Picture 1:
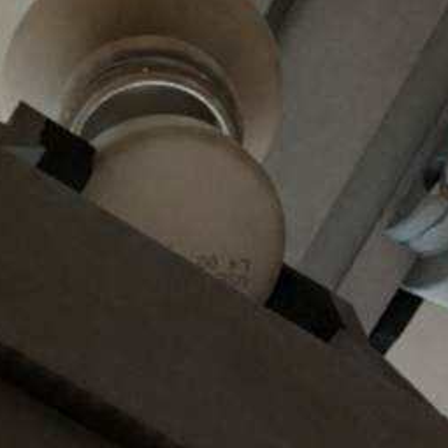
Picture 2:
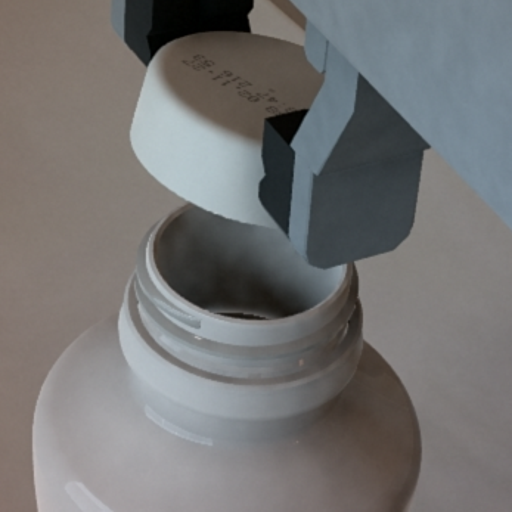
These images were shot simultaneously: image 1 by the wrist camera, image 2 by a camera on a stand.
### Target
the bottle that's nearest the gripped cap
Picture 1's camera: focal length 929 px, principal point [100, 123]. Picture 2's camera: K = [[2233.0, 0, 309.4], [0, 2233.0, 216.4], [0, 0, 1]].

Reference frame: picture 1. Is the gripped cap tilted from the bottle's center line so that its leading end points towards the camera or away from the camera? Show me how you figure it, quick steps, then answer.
If it were straight, the gripped cap would be seen about 26° from end-on
It's seen about 15° from end-on
Its tail end leans 26 - 15 = 11° towards the camera, so its leading end points away from the camera
So: away

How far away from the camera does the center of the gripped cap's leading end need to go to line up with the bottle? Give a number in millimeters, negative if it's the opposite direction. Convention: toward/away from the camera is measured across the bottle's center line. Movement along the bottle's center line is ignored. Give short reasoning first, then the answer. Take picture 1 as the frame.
Picture 1: leading end at [162, 224], bottle at [152, 158]
Picture 2: leading end at [253, 162], bottle at [250, 254]
Let g be the gap along the axis, d the offset away from picture 1's camera, and s the offset to the right in picture 1
s ≈ -0.1 mm
In picture 1 it looks 11.7 mm out along the axis: 0.37 g + 0.93 d = 11.7
In picture 2 it looks 14.1 mm out along the axis: 0.76 g - 0.62 d - 0.19 s = 14.1
Solving: g = 21.7 mm, d = 3.9 mm
So: -3.9

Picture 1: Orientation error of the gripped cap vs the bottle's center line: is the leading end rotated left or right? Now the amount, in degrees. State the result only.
left, 5°
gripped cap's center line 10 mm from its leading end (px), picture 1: [169, 238]
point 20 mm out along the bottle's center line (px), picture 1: [158, 200]
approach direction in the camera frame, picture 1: [-0.01, -0.33, 0.94]
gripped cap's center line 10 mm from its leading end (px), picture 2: [269, 106]
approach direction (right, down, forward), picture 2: [-0.11, 0.77, 0.63]
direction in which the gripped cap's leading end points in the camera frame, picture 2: [-0.26, 0.83, 0.49]
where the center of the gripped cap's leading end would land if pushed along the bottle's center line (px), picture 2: [240, 268]
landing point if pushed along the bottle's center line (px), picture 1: [154, 176]

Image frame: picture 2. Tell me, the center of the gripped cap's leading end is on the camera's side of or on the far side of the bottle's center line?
camera's side

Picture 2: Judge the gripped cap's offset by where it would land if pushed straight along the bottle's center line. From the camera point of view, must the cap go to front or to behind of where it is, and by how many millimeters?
To behind, 3.7 mm
